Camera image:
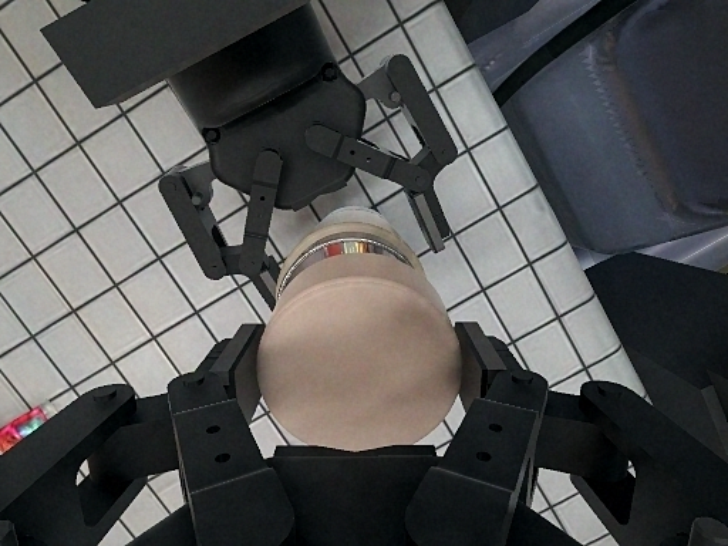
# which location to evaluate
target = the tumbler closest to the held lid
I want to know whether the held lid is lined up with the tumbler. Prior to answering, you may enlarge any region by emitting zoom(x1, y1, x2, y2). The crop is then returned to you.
zoom(150, 176, 520, 546)
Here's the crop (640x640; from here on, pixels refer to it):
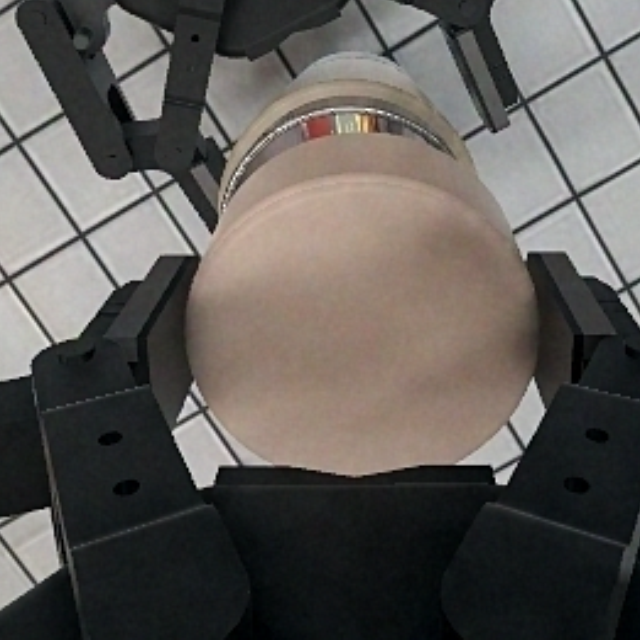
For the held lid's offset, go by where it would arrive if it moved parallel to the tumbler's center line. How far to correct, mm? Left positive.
3 mm
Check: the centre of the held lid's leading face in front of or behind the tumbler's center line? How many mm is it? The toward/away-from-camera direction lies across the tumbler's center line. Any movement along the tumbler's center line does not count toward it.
behind, 7 mm
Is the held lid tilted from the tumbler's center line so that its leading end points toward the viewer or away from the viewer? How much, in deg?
toward, 9°
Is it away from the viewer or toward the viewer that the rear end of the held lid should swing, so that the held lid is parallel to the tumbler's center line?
toward
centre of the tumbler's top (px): (349, 236)
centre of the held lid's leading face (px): (363, 278)
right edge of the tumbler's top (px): (481, 237)
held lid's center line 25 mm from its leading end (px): (362, 345)
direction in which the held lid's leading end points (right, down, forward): [0.00, -0.34, 0.94]
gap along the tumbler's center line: 8 mm
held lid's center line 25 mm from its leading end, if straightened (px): (364, 324)
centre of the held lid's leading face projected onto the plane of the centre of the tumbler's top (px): (363, 266)
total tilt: 9°
